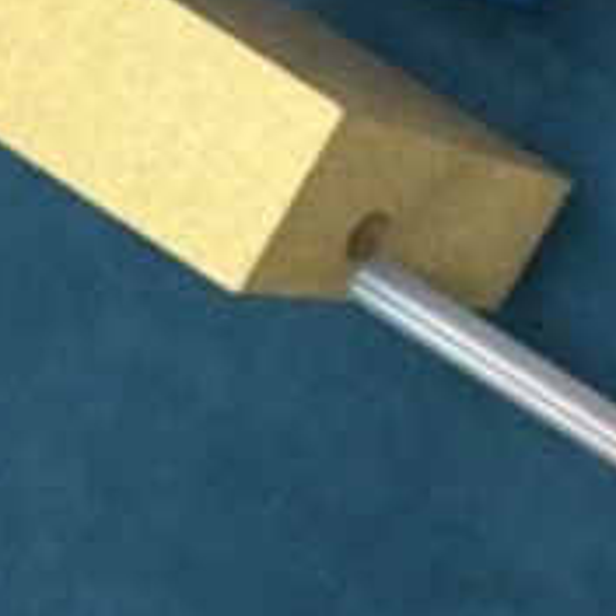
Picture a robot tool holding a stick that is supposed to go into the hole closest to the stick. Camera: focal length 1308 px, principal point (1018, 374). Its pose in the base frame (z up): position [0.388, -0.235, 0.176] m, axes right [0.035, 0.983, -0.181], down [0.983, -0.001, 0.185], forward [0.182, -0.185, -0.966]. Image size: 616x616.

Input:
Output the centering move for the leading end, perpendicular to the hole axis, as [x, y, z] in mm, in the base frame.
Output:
[-3.2, 2.1, -1.2]
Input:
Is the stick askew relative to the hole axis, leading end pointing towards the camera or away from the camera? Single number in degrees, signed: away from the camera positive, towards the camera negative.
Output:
-3
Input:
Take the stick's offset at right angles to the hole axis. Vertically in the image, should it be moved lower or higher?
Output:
Higher
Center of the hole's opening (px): (367, 235)
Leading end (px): (361, 273)
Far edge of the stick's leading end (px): (371, 279)
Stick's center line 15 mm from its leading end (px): (473, 344)
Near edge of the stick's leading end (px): (351, 267)
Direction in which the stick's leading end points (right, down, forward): [-0.84, -0.54, 0.00]
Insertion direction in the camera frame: [-0.84, -0.53, 0.06]
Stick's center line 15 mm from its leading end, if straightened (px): (470, 343)
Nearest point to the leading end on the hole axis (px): (381, 244)
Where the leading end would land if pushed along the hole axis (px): (347, 264)
